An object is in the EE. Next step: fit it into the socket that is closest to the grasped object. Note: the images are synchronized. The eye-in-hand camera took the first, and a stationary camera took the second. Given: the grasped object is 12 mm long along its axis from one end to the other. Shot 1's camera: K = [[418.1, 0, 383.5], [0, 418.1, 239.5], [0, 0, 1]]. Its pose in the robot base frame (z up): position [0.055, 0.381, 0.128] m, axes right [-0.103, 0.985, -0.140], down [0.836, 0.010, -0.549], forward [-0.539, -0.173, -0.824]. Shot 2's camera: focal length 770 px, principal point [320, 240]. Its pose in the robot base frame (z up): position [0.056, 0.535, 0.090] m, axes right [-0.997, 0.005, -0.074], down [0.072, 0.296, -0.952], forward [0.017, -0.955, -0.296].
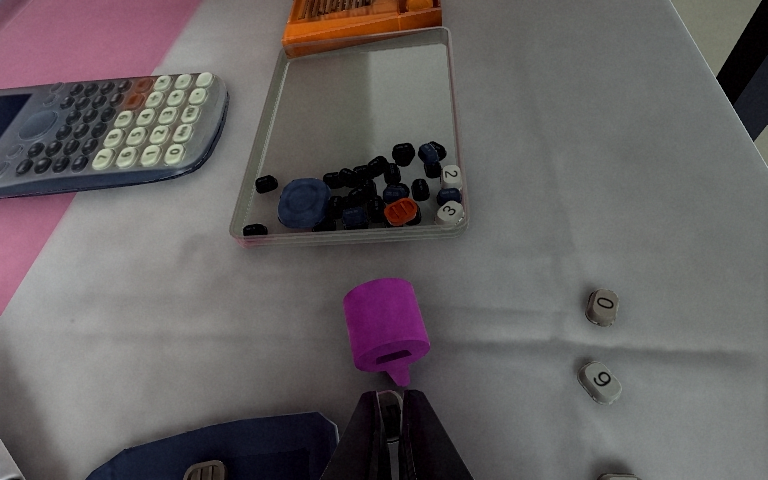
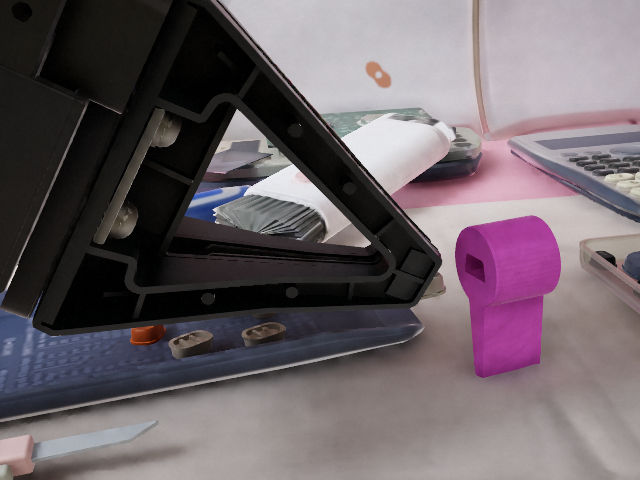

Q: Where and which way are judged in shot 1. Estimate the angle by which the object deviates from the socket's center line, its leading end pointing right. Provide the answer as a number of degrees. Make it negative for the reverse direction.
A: 0
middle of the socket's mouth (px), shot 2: [474, 267]
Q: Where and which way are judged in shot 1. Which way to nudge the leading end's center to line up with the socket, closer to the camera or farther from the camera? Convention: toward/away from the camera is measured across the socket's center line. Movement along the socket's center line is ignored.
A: closer
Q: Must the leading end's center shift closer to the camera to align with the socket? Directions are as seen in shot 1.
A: yes
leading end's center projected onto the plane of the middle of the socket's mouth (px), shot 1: [377, 365]
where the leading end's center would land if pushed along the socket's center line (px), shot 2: [465, 274]
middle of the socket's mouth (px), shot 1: [392, 356]
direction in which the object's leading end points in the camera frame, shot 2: [0.94, -0.19, 0.28]
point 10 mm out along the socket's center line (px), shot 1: [403, 398]
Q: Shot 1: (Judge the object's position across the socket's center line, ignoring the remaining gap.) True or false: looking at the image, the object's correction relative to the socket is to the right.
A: True
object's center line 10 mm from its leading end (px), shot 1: [393, 433]
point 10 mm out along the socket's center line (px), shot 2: [436, 274]
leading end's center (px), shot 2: [442, 278]
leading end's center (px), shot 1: [383, 389]
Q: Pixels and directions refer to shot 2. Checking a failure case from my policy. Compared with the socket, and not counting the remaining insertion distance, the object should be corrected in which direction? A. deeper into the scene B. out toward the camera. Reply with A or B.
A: B
